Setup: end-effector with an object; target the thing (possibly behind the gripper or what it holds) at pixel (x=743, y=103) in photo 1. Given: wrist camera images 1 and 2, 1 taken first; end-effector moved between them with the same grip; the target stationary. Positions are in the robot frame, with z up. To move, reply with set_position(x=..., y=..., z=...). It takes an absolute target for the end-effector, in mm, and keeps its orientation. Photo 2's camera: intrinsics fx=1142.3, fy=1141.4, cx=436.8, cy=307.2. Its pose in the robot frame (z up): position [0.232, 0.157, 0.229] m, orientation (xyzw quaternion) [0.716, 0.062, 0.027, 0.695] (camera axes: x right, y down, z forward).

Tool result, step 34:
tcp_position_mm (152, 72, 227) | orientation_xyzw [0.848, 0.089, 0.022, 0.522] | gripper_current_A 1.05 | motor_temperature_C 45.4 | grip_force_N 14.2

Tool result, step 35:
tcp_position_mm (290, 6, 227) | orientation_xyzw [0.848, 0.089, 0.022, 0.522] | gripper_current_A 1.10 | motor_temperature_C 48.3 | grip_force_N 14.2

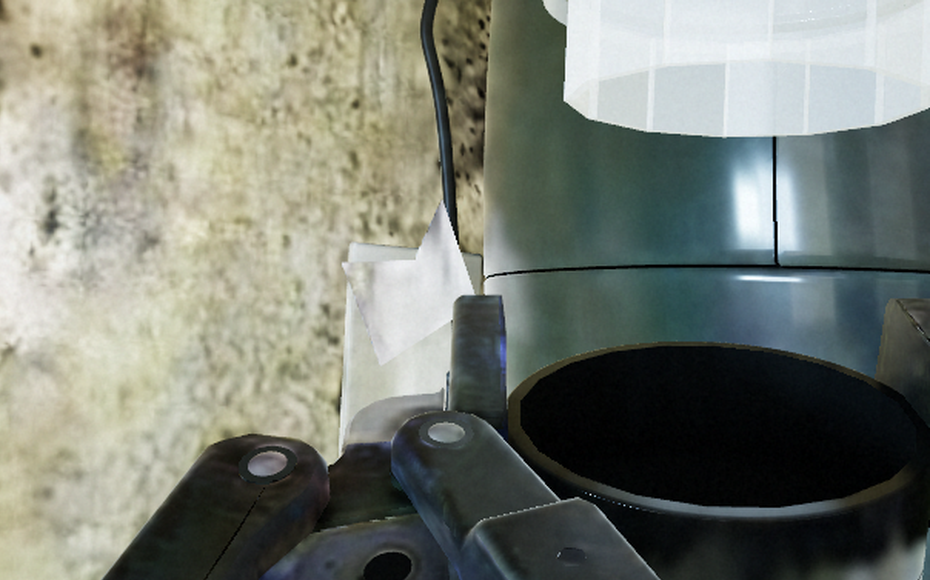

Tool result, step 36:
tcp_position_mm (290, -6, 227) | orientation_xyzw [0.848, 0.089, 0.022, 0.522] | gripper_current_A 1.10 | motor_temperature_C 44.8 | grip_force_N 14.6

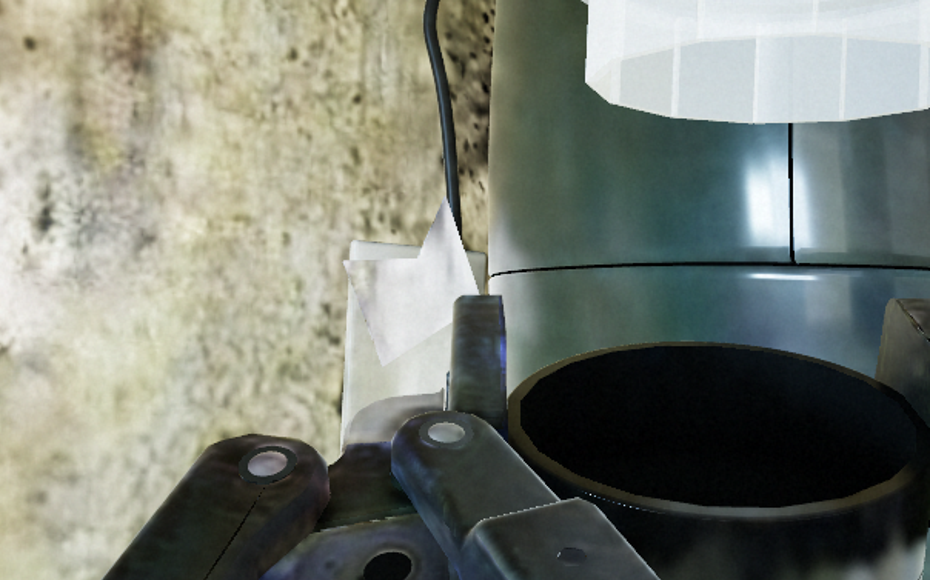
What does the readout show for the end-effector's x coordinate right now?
290 mm
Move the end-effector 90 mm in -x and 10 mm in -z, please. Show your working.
Now at (290, -6, 227)
Move by (-90, 0, -10)
x: 290 - 90 = 200
y: -6 + 0 = -6
z: 227 - 10 = 217
So: set_position(x=200, y=-6, z=217)
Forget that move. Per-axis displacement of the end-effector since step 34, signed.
(138, -78, 0)
